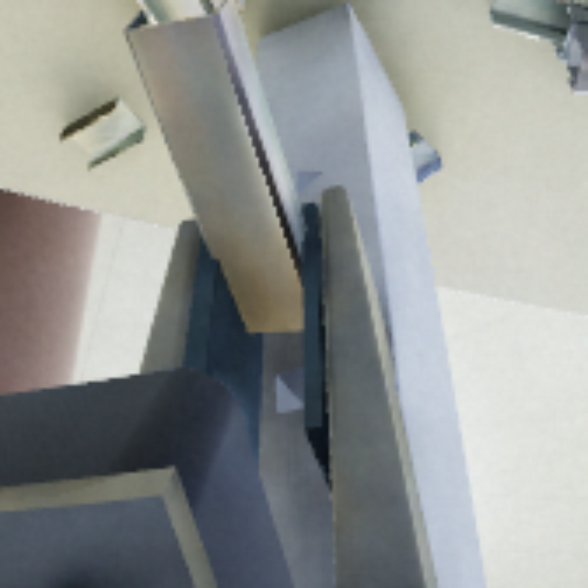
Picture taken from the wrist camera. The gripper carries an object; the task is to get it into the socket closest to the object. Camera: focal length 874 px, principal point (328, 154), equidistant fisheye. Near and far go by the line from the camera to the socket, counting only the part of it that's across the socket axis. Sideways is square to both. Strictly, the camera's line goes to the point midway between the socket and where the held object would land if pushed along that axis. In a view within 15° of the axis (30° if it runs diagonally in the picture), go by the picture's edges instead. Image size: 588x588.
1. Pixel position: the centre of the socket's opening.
(316, 382)

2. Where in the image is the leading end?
(285, 316)

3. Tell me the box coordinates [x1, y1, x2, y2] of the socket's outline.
[275, 350, 360, 414]

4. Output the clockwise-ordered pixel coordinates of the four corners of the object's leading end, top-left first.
(250, 305), (330, 300), (322, 329), (240, 333)

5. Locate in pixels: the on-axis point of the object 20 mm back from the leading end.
(245, 207)

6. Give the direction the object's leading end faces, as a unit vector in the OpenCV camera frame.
[0.24, 0.83, 0.50]

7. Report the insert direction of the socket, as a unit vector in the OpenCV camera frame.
[0.41, 0.68, 0.61]

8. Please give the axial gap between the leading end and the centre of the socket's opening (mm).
17 mm

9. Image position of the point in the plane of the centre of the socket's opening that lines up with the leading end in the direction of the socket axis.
(330, 374)

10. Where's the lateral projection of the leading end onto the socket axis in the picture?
(269, 326)

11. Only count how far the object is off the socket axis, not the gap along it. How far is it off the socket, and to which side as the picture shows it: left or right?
3 mm to the right

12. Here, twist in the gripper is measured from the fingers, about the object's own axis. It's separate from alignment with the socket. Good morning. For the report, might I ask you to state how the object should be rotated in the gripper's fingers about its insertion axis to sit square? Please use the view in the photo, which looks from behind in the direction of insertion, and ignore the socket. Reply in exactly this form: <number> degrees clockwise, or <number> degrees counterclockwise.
12 degrees counterclockwise

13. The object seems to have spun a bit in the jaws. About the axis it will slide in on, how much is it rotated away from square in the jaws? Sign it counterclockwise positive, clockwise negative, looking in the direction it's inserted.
-12°

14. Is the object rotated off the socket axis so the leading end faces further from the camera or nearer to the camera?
nearer

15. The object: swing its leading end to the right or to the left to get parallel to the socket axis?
right

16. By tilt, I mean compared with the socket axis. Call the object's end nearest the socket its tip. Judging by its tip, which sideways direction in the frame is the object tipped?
Left

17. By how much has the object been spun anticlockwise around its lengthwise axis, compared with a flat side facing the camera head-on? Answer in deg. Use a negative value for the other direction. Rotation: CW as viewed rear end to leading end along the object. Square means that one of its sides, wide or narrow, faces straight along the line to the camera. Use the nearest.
-26

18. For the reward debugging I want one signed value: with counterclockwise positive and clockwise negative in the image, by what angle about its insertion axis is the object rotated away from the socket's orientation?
-10°

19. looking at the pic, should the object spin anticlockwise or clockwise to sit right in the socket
anticlockwise

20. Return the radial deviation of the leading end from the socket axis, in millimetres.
3 mm
